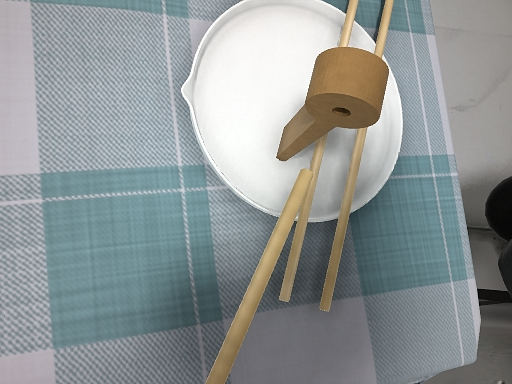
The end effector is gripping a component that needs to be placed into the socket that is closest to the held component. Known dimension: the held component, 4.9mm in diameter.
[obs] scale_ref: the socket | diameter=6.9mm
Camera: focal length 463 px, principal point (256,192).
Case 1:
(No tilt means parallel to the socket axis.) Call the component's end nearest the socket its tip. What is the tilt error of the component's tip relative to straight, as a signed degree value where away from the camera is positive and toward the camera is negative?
+14°

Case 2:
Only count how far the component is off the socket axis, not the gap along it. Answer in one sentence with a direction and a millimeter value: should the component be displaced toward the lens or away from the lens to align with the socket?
It should be displaced 2.6 mm away from the lens.

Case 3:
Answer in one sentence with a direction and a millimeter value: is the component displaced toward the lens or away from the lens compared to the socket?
It is displaced 2.6 mm toward the lens.

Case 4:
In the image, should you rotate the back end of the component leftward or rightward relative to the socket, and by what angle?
Rightward, 8°

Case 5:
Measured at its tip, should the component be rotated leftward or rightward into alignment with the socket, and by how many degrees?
Leftward, 8°

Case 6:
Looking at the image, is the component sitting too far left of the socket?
Yes
